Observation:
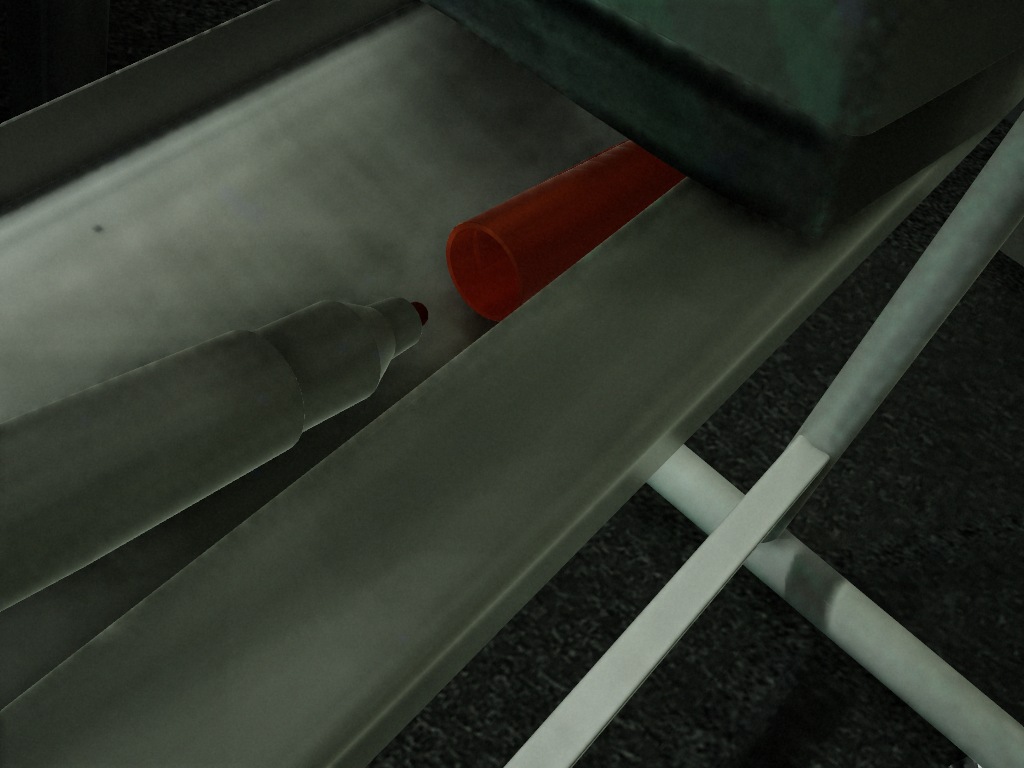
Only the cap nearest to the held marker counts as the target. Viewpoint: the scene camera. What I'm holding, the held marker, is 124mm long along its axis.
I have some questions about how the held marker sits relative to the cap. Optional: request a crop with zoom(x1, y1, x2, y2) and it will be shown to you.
zoom(230, 60, 700, 530)
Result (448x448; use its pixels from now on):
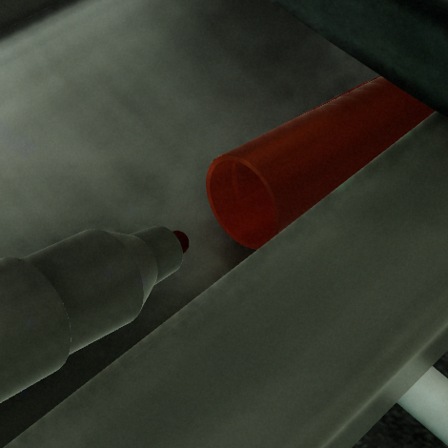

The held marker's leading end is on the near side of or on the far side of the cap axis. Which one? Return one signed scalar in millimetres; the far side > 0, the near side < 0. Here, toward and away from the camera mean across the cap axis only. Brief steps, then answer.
Leading end at [184, 239], cap at [241, 202]
Gap along the axis ≈ 16.5 mm
Pushed straight in, it lands at [262, 196]
Its miss has a component of 21.1 px to the near side
Scale that way ≈ 4.04 px/mm
Offset = 21.1 / 4.04 = 5.2 mm
Final answer: -5.2

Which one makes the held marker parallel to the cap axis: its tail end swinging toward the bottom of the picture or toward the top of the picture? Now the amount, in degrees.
2 degrees down

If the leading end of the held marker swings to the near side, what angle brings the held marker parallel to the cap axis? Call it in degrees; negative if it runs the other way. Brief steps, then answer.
Leading end at [184, 239]
30 mm back along its center line: [28, 314]
If it were straight, that would be at [18, 331]
The difference has a component of 14.6 px to the near side
At about 3.53 px/mm, that's 14.6 / 3.53 = 4.1 mm
Its tail end leans asin(4.1 / 30) = 8° that way, so its leading end points to the far side
Final answer: 8

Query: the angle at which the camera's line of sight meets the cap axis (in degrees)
52

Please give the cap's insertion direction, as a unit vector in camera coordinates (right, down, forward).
[0.68, -0.43, 0.59]
